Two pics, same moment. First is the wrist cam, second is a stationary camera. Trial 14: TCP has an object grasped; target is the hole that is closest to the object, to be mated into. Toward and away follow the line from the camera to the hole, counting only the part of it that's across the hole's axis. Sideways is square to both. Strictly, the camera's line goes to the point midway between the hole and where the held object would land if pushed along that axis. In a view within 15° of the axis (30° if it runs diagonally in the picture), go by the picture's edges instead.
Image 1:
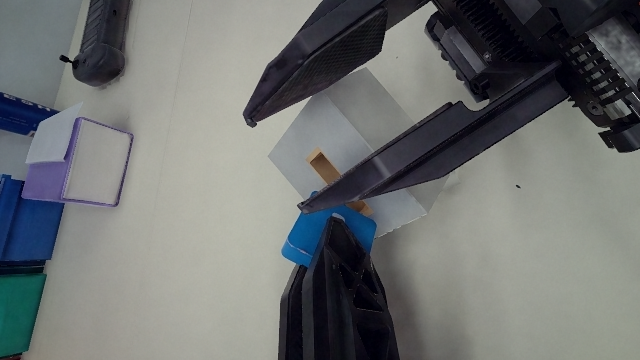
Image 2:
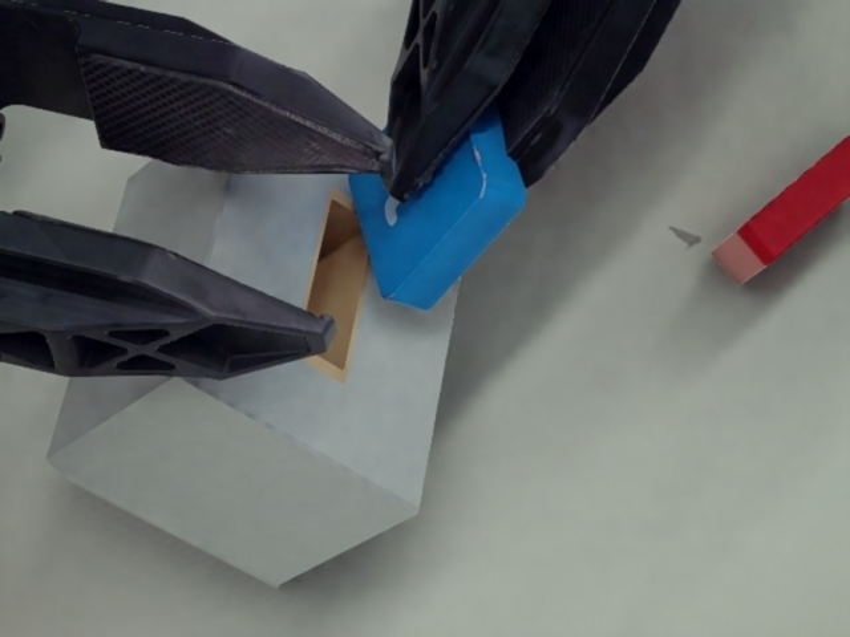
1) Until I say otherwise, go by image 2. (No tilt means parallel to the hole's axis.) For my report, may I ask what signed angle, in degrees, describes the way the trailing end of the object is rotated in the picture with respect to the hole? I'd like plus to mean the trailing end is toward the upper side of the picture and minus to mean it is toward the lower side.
+13°

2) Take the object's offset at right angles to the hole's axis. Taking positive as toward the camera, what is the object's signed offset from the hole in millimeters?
-11.5 mm

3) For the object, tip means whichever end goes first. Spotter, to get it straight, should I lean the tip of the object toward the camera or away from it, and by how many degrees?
Away from the camera, 9°

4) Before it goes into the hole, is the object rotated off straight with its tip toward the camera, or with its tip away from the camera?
It's rotated with its tip toward the camera.

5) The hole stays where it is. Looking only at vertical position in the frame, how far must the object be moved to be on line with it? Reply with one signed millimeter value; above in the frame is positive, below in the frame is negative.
-1.4 mm

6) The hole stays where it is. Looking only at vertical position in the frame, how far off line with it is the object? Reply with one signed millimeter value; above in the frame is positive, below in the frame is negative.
+1.4 mm

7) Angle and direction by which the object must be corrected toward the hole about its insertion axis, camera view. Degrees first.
16° clockwise

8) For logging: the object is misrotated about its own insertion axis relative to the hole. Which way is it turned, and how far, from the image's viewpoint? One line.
counterclockwise 16 degrees

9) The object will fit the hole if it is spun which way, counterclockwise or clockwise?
clockwise
